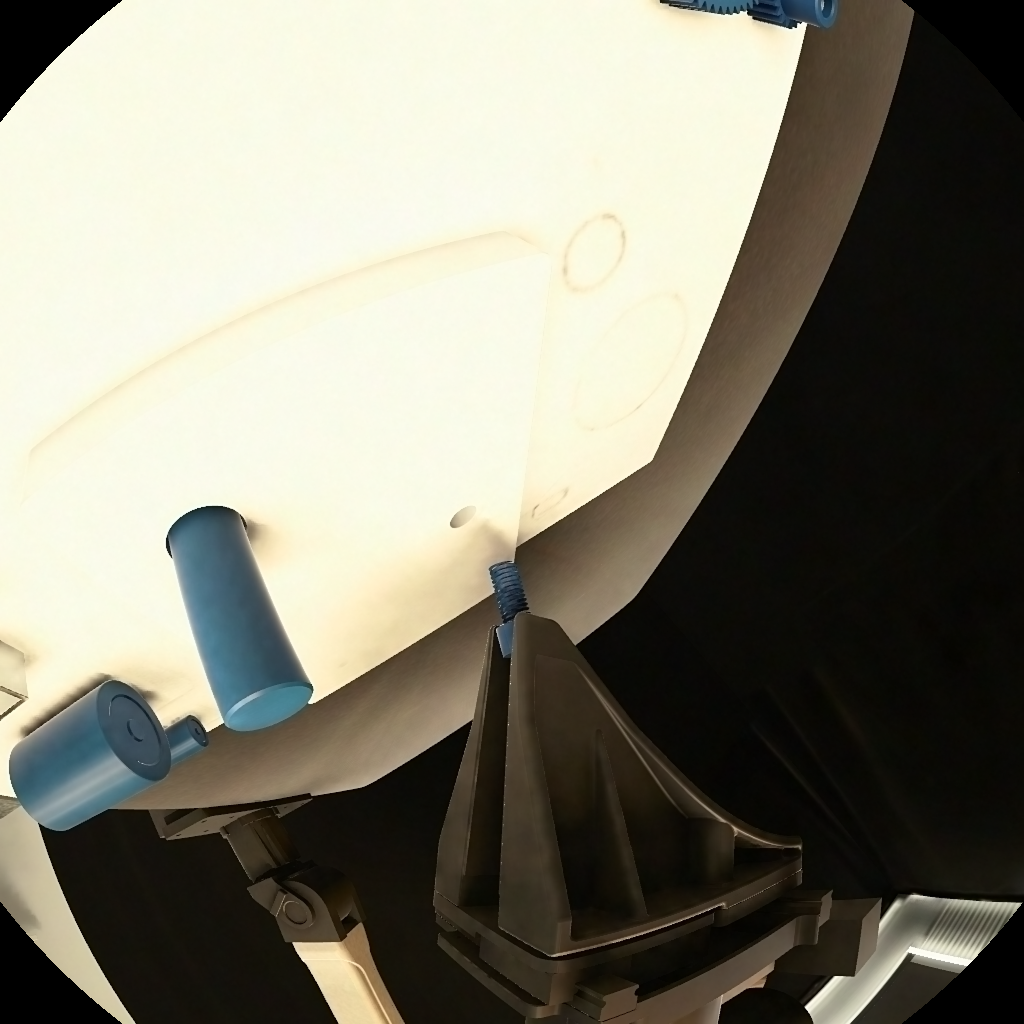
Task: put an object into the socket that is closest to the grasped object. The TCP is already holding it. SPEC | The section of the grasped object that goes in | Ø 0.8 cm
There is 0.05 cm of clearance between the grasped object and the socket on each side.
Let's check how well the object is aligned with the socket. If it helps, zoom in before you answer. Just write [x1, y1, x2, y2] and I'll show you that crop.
[420, 460, 590, 630]
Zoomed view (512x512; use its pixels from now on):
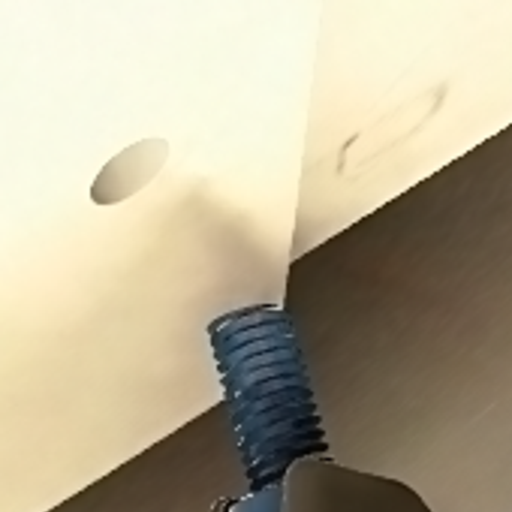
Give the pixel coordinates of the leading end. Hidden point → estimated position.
[248, 319]
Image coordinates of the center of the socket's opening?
[131, 172]
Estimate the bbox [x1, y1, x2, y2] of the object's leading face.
[205, 302, 290, 336]
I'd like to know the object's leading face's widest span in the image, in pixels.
87
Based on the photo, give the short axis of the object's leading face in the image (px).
27
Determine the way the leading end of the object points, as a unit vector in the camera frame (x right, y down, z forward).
[-0.26, -0.87, 0.42]
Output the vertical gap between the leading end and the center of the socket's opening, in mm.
18.0
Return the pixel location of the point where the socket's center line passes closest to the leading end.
[239, 310]
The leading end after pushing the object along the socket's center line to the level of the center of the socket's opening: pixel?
[142, 185]
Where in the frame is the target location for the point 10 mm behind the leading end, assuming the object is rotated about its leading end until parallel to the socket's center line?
[312, 400]
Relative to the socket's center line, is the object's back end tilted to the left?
Yes
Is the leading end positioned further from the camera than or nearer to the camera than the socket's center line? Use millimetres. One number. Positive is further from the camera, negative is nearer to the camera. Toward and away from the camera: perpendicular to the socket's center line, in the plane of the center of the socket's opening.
+3.6
